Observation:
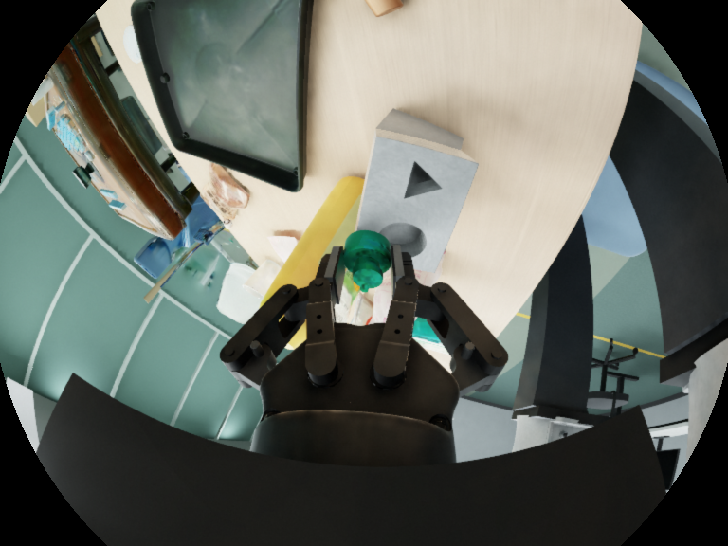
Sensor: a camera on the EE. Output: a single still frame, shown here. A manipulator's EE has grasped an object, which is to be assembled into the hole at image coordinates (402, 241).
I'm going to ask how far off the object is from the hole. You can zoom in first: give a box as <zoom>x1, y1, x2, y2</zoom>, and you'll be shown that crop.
<zoom>250, 140, 460, 350</zoom>
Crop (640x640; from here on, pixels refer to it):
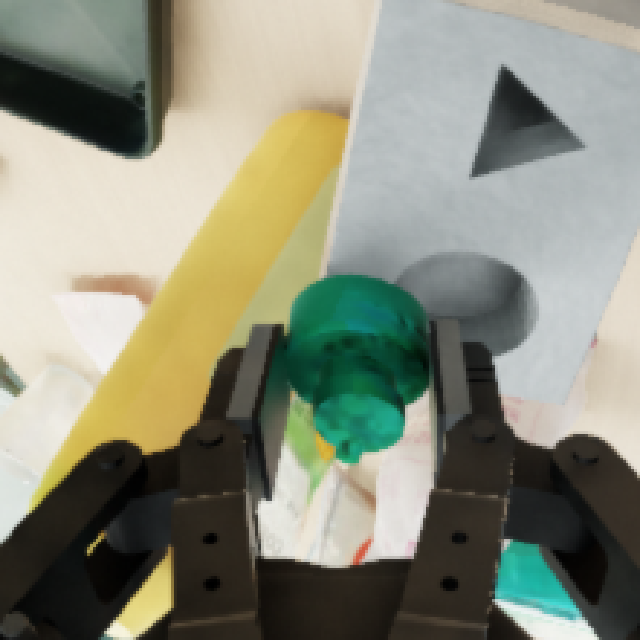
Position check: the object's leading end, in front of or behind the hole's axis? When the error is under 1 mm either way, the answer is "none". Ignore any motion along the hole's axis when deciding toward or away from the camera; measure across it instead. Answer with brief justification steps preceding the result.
Leading end at [359, 324], hole at [464, 309]
Gap along the axis ≈ 8.8 mm
Pushed straight in, it lands at [360, 305]
Its miss has a component of 11.4 px toward the viewer
Scale that way ≈ 3.27 px/mm
Offset = 11.4 / 3.27 = 3.5 mm
Final answer: In front
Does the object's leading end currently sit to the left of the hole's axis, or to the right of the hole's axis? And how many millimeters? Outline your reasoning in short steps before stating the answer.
Leading end at [359, 324], hole at [464, 309]
Gap along the axis ≈ 8.8 mm
Pushed straight in, it lands at [360, 305]
Its miss has a component of 103.9 px to the left
Scale that way ≈ 3.86 px/mm
Offset = 103.9 / 3.86 = 26.9 mm
Final answer: Left, 26.9 mm
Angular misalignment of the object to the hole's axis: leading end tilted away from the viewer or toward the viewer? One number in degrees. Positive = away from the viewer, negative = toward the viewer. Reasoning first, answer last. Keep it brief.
If it were straight, the object would be seen about 33° from end-on
It's seen about 37° from end-on
Its back end leans 37 - 33 = 4° away from the viewer, so its leading end points toward the viewer
Final answer: -4
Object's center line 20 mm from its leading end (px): [359, 375]
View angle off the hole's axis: 33°
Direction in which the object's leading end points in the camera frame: [0.02, -0.67, 0.74]
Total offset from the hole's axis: 27.2 mm
